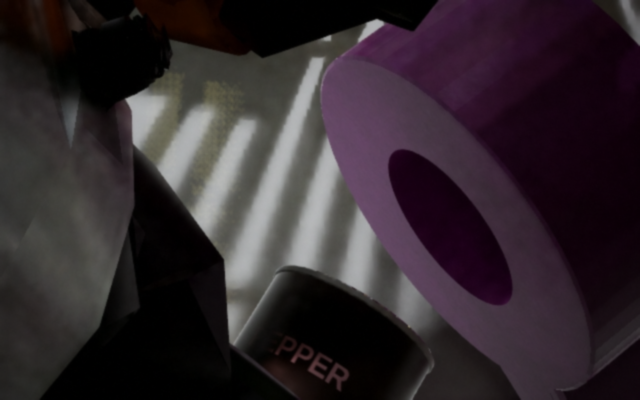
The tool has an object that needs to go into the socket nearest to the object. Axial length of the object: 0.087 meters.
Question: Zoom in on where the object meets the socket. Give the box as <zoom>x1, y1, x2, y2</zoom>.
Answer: <zoom>190, 20, 570, 400</zoom>
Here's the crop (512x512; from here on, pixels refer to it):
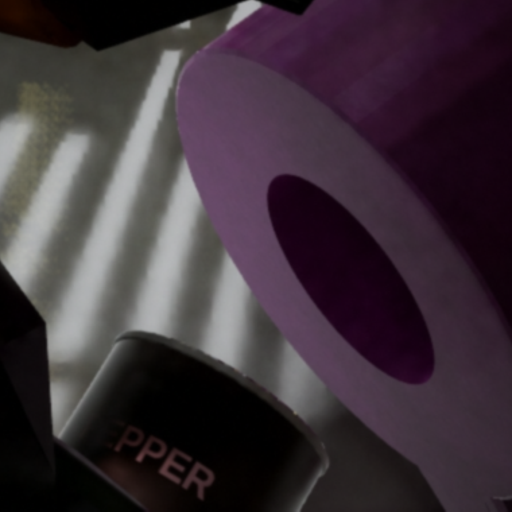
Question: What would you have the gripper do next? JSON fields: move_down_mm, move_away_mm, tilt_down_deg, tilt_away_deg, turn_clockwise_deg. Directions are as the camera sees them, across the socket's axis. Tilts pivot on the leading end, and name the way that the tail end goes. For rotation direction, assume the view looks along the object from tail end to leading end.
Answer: {"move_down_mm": -3.3, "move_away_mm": -10.9, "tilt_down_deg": -20, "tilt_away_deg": 1, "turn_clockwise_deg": 0}
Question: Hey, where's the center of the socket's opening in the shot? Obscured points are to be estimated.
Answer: (349, 280)
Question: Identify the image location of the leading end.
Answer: (222, 401)
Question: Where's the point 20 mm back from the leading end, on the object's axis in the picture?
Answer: (165, 497)
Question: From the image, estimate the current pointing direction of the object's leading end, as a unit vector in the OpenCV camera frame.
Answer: [0.50, -0.80, 0.32]
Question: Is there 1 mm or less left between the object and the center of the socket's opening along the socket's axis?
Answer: no
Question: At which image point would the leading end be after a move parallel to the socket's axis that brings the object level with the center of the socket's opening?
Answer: (343, 308)
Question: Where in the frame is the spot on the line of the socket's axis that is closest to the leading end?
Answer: (225, 375)
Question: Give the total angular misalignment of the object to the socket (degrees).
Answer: 20.5°
